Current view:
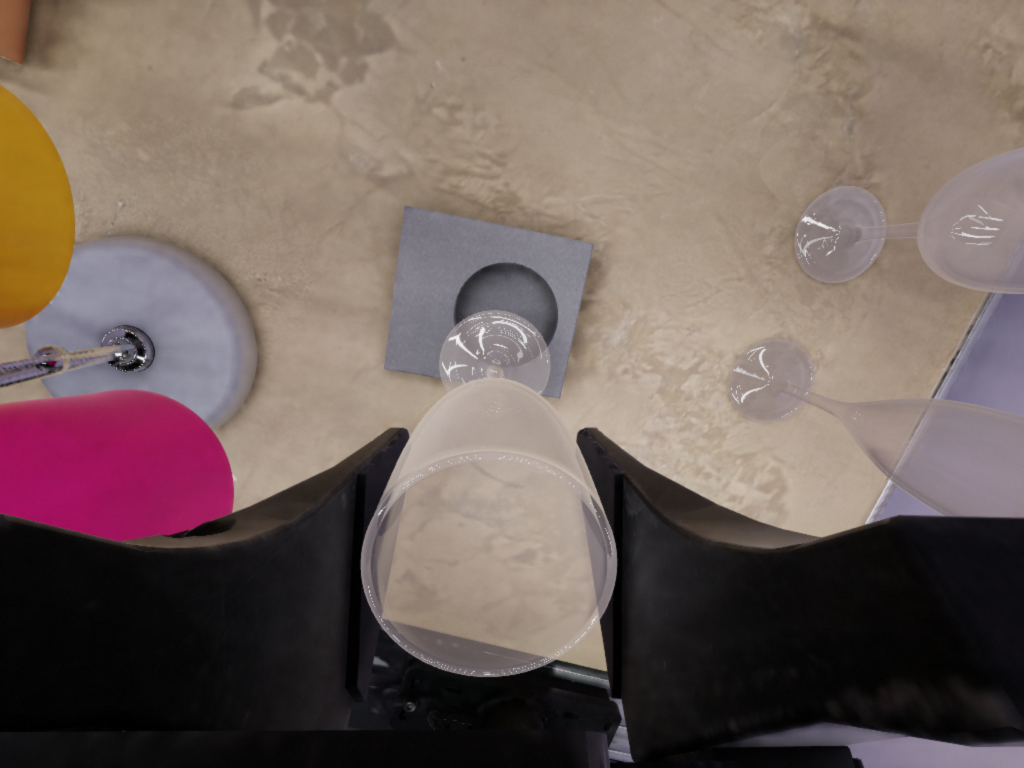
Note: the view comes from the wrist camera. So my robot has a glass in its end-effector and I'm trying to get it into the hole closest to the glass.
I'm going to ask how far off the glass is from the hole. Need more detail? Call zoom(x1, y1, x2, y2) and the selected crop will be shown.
zoom(260, 180, 730, 650)
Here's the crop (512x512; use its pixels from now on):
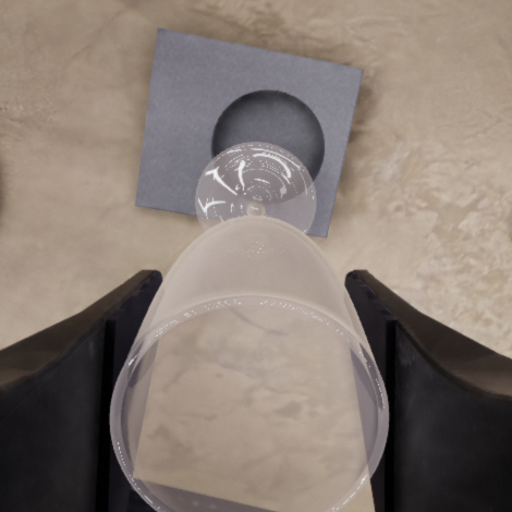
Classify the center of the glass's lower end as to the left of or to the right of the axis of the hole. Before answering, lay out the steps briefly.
Leading end at (256, 202), hole at (268, 148)
Gap along the axis ≈ 30.1 mm
Pushed straight in, it lands at (255, 192)
Its miss has a component of 13.0 px left
Scale that way ≈ 1.57 px/mm
Offset = 13.0 / 1.57 = 8.3 mm
So: left
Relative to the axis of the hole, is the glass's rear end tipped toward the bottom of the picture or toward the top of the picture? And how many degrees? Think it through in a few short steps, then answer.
Leading end at (256, 202)
50 mm back along its center line: (255, 222)
If it were straight, that would be at (257, 223)
The difference has a component of 0.3 px toward the top of the picture
At about 1.97 px/mm, that's 0.3 / 1.97 = 0.2 mm
Its rear end leans asin(0.2 / 50) = 0° that way
So: 0 deg
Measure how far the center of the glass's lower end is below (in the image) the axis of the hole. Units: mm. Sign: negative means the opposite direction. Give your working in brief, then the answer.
Leading end at (256, 202), hole at (268, 148)
Gap along the axis ≈ 30.1 mm
Pushed straight in, it lands at (255, 192)
Its miss has a component of 43.6 px toward the bottom of the picture
Scale that way ≈ 1.56 px/mm
Offset = 43.6 / 1.56 = 27.9 mm
So: 27.9
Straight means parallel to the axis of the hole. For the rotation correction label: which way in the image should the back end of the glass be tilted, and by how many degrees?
Right, 2°
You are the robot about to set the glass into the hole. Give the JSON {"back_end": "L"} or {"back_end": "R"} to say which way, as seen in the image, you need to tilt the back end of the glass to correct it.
{"back_end": "R"}
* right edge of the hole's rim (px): (324, 148)
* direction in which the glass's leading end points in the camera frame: [-0.02, -0.24, 0.97]
